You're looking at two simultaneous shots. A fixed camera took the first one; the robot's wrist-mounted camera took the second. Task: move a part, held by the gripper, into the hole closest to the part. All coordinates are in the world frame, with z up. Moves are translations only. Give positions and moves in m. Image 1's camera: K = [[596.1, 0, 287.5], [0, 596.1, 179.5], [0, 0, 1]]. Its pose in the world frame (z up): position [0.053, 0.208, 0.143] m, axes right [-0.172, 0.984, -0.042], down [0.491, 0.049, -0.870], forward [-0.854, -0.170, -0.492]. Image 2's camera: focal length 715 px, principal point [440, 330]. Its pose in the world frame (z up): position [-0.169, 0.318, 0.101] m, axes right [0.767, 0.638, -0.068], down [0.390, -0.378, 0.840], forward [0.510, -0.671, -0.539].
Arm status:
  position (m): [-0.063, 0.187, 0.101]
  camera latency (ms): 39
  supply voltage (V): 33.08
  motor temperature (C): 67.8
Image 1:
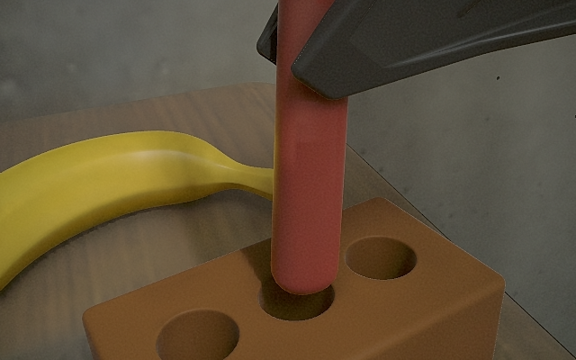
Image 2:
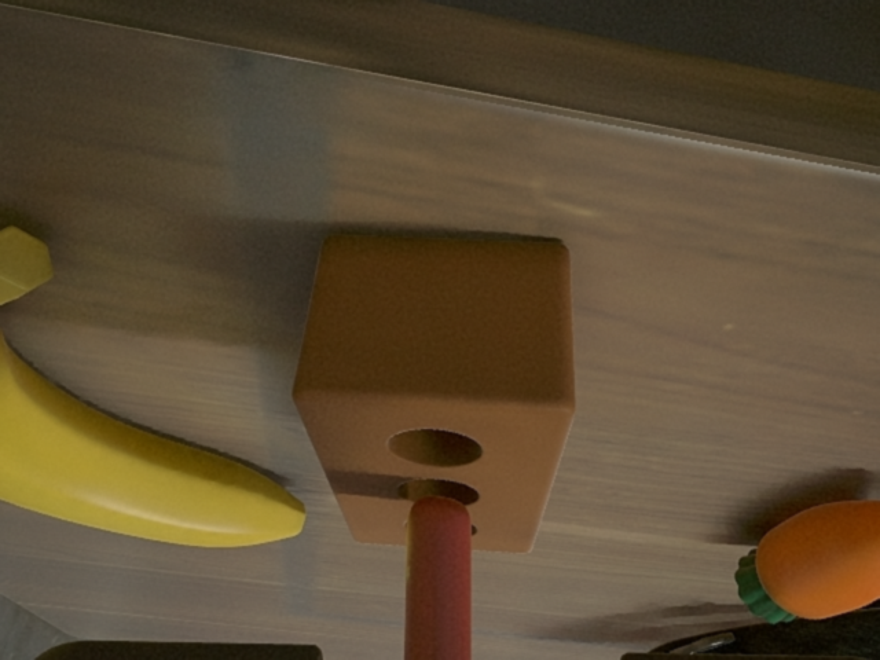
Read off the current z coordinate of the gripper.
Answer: 0.101 m

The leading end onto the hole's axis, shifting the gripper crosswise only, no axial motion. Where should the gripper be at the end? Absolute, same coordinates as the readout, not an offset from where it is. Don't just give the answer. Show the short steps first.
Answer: Now at [-0.063, 0.187, 0.101]
Move by [0.001, -0.002, 0.000]
x: -0.063 + 0.001 = -0.062
y: 0.187 - 0.002 = 0.185
z: 0.101 + 0.000 = 0.101
Answer: [-0.062, 0.185, 0.101]
